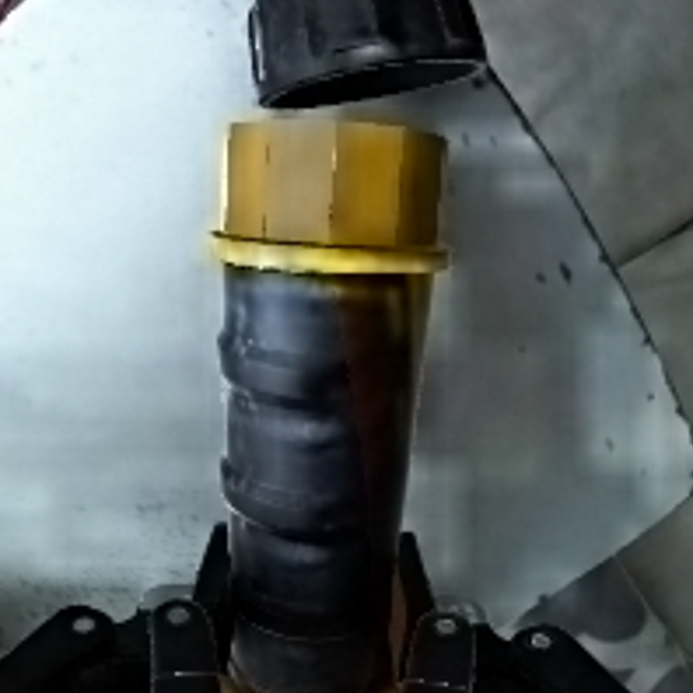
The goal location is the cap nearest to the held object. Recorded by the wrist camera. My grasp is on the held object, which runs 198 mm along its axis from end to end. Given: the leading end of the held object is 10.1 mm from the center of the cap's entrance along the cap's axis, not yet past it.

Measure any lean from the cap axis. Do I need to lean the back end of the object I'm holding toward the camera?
No.

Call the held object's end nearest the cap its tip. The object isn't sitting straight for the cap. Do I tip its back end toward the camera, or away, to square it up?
Away

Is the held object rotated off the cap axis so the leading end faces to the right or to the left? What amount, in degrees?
Right, 14 deg

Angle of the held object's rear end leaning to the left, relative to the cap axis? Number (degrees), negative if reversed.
+14

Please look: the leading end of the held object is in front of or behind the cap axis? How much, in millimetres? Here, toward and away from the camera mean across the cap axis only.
Can't tell exactly from this view: probably between 19 mm in front and 5 mm behind. I'd look again from closer, or from another side.

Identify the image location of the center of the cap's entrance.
[373, 85]

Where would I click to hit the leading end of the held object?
[337, 132]

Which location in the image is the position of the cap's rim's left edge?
[269, 106]

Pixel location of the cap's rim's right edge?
[477, 70]

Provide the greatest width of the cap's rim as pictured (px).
211 px

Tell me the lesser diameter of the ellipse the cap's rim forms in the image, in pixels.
29 px

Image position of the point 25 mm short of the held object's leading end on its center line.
[330, 251]

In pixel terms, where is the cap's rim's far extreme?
[373, 98]

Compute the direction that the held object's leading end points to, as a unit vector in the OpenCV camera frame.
[0.06, -0.94, -0.33]
